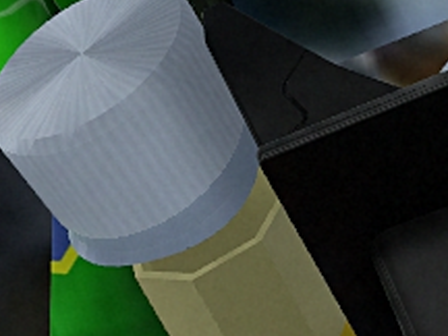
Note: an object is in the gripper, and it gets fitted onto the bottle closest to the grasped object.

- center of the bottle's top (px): [205, 215]
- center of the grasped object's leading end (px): [159, 167]
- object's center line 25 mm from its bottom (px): [86, 59]
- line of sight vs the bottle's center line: 62°
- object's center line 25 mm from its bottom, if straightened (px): [87, 41]
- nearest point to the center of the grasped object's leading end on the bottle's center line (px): [173, 160]
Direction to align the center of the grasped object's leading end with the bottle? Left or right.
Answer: right
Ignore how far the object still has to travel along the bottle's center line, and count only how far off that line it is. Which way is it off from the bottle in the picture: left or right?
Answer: Left
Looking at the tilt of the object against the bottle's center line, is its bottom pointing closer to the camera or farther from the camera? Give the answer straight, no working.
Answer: farther
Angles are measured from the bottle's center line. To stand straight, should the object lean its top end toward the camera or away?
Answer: away
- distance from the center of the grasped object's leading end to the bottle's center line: 2.7 mm
